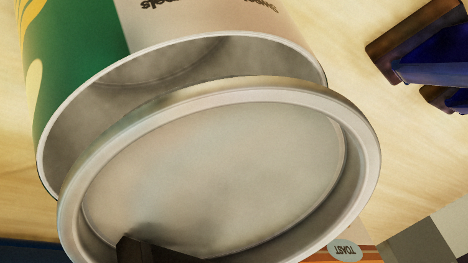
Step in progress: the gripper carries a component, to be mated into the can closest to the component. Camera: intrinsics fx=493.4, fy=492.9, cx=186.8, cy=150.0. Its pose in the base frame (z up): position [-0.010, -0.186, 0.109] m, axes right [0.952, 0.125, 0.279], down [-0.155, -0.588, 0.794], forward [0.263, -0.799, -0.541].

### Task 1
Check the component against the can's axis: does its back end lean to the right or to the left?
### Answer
Left
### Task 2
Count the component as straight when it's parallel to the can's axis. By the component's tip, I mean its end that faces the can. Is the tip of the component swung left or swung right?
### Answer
It's swung right.
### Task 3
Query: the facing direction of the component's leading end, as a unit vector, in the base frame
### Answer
[0.10, -0.14, -0.99]
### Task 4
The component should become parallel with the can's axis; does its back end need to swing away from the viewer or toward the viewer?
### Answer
Away
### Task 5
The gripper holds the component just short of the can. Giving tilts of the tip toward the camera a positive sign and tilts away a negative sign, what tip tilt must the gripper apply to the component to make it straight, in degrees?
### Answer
+9°
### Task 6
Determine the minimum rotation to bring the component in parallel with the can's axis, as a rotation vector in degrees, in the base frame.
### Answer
[8, 6, 0]
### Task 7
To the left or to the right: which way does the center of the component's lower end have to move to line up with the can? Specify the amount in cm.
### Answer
Left, 0.26 cm
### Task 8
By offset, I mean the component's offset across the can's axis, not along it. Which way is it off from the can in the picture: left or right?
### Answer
Right
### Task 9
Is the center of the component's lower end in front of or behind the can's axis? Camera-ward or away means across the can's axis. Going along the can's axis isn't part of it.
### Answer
Behind
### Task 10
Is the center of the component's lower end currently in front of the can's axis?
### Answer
No
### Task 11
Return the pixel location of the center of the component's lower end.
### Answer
(214, 181)
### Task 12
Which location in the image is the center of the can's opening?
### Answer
(189, 146)
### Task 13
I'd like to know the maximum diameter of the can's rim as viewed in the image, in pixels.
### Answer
290 px
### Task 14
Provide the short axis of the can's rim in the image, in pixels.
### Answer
163 px
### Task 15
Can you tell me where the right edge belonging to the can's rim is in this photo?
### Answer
(323, 97)
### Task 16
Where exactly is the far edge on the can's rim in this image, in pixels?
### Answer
(211, 204)
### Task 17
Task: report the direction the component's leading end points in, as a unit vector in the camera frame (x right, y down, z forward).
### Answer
[-0.20, -0.72, 0.67]
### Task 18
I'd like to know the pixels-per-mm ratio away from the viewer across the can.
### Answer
2.5
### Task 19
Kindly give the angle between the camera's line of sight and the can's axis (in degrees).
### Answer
57 deg
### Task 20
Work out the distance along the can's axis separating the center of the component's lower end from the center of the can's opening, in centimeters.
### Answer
0.80 cm
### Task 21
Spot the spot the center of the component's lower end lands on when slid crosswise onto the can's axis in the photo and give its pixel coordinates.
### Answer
(199, 176)
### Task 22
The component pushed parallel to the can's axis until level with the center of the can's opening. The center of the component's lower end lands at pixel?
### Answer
(203, 152)
